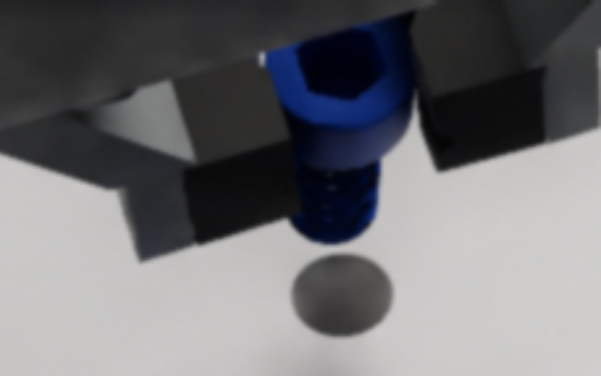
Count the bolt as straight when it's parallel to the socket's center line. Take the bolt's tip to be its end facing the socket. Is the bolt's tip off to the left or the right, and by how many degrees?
The left, 3°

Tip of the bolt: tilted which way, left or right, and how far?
3° to the left

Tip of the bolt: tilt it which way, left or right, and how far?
3° to the right

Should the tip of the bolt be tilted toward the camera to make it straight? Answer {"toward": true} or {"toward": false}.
{"toward": true}

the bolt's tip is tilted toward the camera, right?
no

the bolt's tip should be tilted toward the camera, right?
yes

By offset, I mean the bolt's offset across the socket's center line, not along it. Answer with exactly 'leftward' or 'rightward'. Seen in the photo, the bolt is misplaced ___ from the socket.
leftward

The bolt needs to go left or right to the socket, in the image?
Right

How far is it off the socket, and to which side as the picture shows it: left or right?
0.6 mm to the left

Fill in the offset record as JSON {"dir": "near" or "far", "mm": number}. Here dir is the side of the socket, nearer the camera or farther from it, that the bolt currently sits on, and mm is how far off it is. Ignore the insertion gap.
{"dir": "far", "mm": 1.5}
